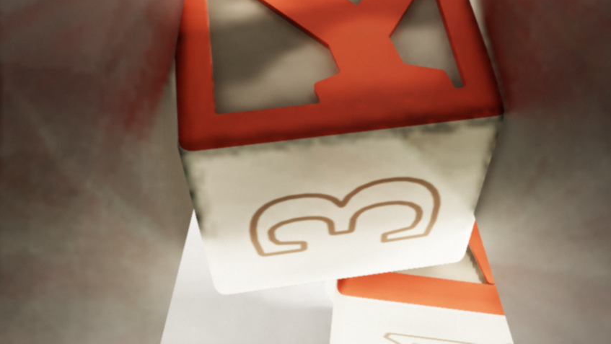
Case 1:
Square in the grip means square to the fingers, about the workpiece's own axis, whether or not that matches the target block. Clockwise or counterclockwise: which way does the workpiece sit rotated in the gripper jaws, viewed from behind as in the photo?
Counterclockwise

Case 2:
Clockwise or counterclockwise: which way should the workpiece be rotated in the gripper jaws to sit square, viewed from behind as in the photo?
Clockwise

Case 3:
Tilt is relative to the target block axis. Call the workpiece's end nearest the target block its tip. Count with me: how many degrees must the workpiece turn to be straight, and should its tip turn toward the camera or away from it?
6.6 degrees, away from the camera.

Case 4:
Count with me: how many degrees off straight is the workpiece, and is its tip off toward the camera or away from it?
6.6 degrees, toward the camera.

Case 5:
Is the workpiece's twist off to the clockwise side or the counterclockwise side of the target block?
counterclockwise

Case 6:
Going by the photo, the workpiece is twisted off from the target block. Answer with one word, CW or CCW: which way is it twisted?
CCW

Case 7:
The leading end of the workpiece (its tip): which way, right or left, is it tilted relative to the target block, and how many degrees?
Right, 2.3°

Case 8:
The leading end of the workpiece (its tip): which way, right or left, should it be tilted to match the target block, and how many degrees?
Left, 2.3°

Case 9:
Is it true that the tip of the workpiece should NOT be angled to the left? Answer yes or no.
no

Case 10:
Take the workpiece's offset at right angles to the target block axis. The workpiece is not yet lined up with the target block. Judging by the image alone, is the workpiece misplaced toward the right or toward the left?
Toward the left

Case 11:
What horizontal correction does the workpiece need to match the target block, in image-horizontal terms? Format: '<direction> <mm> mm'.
right 18 mm

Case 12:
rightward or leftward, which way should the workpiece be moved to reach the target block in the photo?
rightward
